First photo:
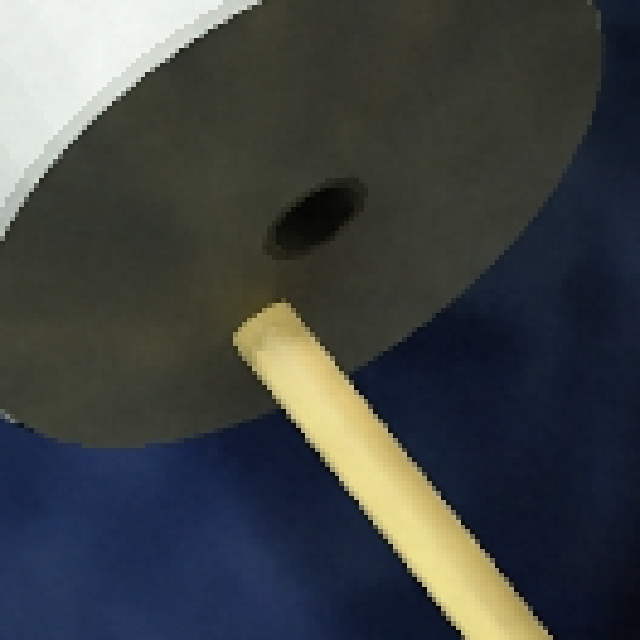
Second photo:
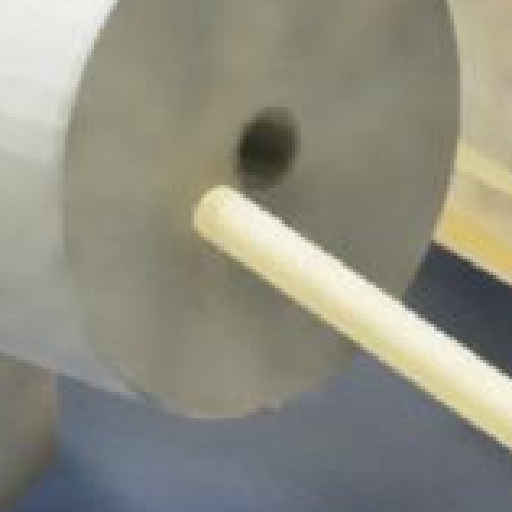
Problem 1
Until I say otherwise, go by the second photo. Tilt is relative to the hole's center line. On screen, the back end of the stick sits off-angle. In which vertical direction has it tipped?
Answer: Down
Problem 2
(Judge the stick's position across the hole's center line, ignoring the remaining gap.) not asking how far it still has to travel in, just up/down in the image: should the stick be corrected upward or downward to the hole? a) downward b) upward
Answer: b
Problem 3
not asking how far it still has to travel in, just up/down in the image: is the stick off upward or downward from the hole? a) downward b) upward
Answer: a
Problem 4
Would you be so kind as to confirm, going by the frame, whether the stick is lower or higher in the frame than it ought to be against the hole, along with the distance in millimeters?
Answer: Lower, 5 mm
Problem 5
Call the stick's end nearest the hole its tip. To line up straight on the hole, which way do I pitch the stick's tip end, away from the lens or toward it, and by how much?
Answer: Away from the lens, 8°
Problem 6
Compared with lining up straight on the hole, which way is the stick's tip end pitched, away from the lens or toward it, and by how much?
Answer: Toward the lens, 8°
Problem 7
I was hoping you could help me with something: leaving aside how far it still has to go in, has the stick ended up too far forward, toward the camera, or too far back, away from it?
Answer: forward
